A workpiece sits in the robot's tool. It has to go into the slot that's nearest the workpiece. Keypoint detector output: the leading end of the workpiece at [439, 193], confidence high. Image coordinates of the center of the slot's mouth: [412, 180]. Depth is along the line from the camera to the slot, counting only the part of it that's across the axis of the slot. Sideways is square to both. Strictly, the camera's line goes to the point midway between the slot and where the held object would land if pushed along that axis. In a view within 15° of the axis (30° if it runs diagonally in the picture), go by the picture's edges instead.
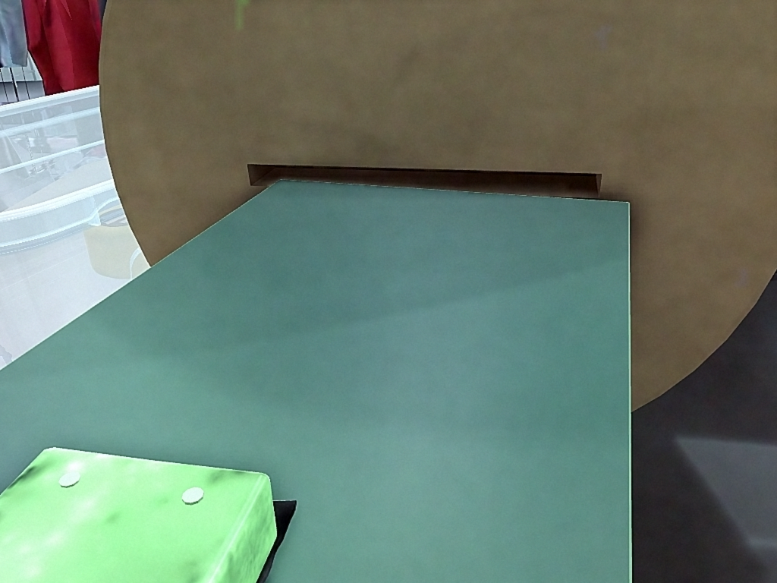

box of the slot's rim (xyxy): [247, 164, 602, 198]
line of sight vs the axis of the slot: 21.5°
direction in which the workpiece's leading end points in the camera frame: [0.32, -0.46, 0.83]
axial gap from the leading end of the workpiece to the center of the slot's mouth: 5.6 mm
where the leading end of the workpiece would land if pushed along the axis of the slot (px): [444, 185]
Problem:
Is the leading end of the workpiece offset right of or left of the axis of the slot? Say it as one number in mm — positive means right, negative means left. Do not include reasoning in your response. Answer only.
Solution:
6.9
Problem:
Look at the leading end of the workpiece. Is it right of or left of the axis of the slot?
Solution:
right
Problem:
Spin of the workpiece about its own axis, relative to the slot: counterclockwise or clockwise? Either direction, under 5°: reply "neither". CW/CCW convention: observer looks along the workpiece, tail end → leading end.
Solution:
neither
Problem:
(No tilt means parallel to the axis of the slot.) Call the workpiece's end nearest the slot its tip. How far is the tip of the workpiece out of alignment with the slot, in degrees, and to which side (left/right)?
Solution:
3.5 degrees, right
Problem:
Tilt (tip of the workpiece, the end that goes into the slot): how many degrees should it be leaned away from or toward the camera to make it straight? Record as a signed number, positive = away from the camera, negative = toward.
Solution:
2.8°
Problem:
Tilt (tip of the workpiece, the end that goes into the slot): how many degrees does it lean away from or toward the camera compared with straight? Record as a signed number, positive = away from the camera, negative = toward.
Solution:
-2.8°
